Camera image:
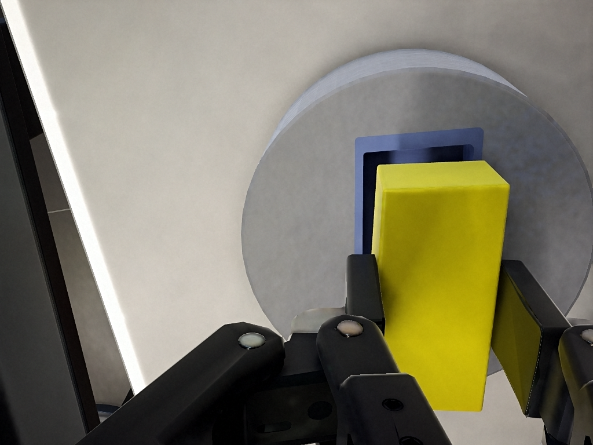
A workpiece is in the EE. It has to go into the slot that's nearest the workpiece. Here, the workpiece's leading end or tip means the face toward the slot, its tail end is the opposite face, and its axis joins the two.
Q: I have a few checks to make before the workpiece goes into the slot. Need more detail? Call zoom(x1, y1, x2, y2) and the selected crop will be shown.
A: zoom(270, 30, 590, 350)
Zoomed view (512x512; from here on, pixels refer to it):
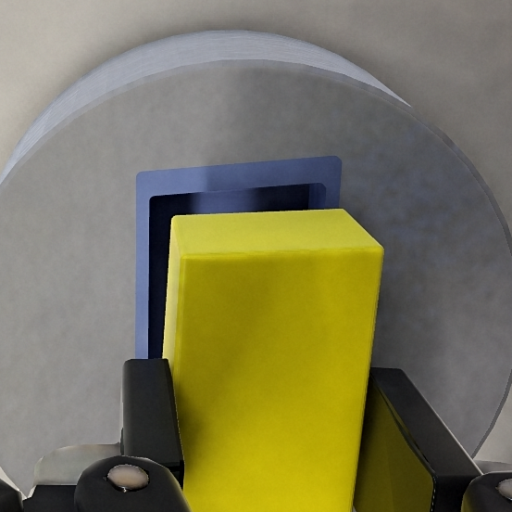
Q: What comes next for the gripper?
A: Tilt the workpiece's tail end 2.7 degrees left and 3.2 degrees to the far side, pivoting on its leading end. Twist it 2.9 degrees counterclockwise, as seen from its tail end. Shift the workpiece 1 mm left. Then guide it straight in.
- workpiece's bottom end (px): (243, 372)
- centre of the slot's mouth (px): (231, 345)
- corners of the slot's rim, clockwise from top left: (149, 186), (327, 185), (305, 490), (146, 487)
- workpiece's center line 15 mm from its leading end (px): (255, 406)
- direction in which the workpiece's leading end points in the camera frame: [0.05, -0.31, 0.95]
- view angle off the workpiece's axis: 22.8 degrees
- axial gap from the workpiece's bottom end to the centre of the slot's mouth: 13 mm
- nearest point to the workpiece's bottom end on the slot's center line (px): (237, 374)
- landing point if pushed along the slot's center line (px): (236, 343)
